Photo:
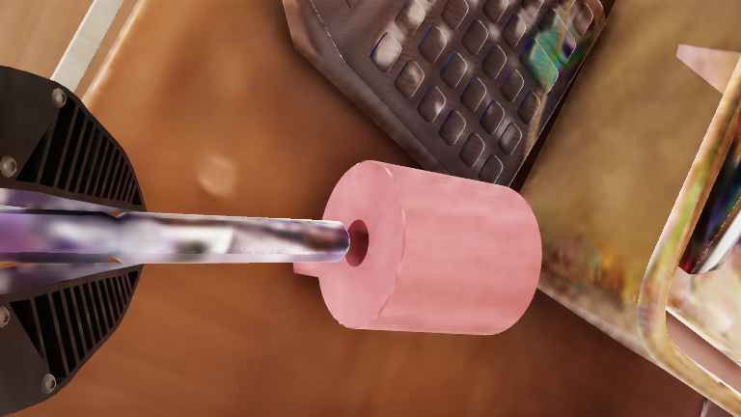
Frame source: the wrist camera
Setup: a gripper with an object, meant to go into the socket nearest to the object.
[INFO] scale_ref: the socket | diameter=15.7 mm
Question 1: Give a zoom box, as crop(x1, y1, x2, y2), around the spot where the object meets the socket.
crop(180, 130, 400, 350)
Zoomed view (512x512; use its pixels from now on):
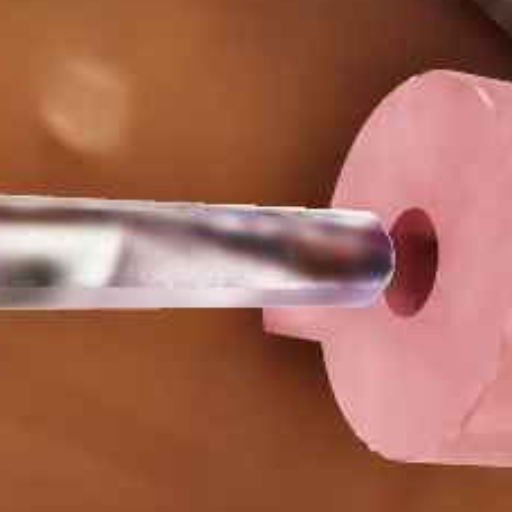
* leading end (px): (379, 259)
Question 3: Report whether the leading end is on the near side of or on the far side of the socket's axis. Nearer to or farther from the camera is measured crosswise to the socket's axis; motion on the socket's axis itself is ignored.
near side
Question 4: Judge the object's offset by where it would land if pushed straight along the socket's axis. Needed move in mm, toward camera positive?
-3.8 mm
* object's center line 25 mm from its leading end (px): (213, 256)
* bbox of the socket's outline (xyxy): [381, 207, 438, 318]
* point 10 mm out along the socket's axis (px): (347, 255)
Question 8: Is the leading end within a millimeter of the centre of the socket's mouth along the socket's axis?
no
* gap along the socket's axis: 6.9 mm
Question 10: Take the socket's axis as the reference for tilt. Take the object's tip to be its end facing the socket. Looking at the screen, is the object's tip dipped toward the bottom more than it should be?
No
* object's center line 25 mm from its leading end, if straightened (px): (213, 238)
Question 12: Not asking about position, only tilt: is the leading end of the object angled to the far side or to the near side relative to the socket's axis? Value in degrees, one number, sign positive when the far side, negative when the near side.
1
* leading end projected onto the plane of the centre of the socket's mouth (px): (422, 264)
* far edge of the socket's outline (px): (381, 259)
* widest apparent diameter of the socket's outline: 111 px
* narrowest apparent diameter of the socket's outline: 56 px
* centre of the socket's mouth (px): (409, 262)
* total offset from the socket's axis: 3.8 mm
